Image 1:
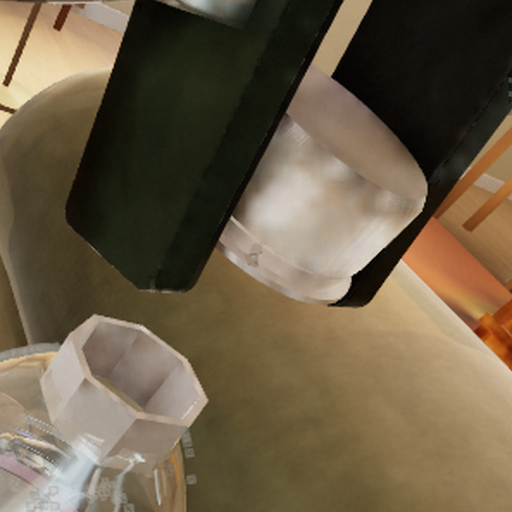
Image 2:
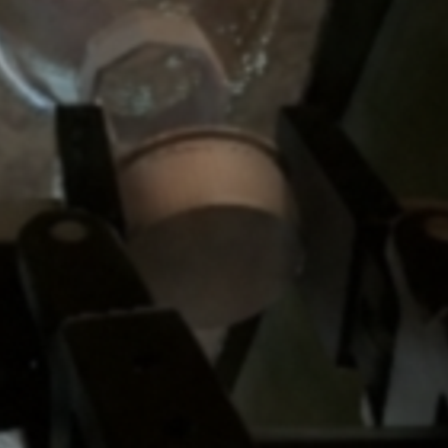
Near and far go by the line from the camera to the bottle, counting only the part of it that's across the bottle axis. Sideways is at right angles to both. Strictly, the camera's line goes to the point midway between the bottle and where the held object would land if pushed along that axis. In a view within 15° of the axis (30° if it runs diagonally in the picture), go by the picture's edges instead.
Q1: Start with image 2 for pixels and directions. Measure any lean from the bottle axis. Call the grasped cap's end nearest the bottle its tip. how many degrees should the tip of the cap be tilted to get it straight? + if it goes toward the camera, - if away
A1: -7.3°
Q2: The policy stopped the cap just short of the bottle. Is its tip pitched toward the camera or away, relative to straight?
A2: Its tip is pitched toward the camera.
